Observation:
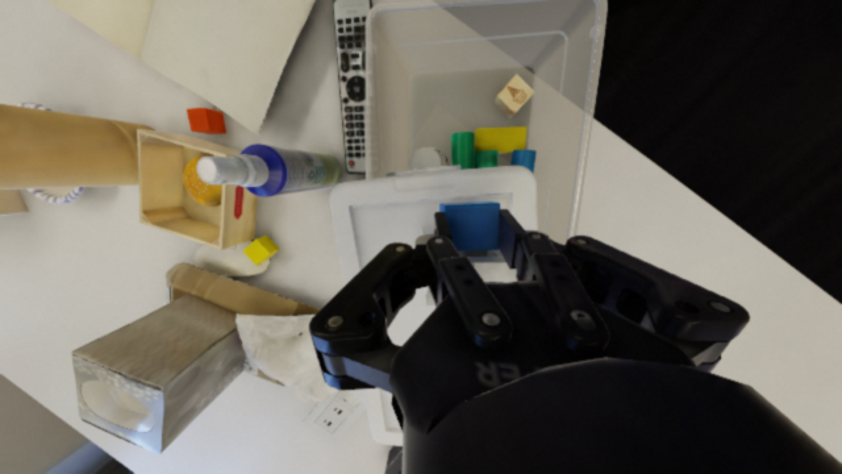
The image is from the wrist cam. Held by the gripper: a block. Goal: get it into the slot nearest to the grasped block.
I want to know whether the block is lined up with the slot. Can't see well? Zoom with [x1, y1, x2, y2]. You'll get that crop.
[390, 160, 530, 300]
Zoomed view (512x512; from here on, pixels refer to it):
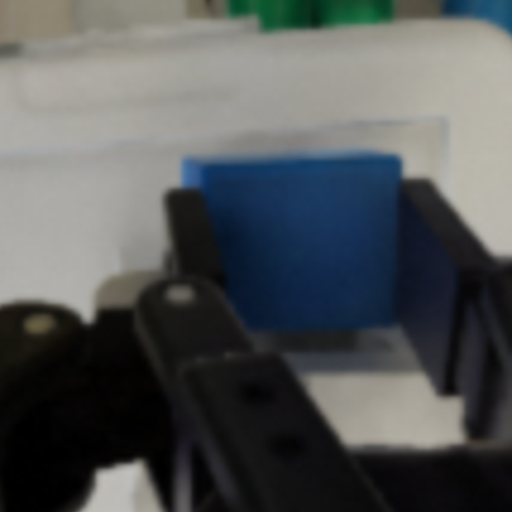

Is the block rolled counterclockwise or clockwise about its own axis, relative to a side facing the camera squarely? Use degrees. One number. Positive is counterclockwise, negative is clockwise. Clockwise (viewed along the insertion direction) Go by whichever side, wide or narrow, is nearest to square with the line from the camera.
+11

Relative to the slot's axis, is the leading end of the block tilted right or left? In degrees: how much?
1 deg right

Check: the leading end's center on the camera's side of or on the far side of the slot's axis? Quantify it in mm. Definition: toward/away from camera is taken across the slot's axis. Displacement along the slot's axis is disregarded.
Can't tell exactly from this view: somewhere between 12.0 mm to the camera's side and 1.0 mm to the far side. I'd look again from closer, or from another side.

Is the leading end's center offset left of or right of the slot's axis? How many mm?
0.5 mm right

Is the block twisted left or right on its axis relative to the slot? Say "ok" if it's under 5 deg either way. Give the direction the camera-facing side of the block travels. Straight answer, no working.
ok
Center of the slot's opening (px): [283, 337]
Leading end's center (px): [286, 320]
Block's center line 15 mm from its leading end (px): [287, 238]
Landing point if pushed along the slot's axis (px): [285, 340]
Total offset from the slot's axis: 1.9 mm
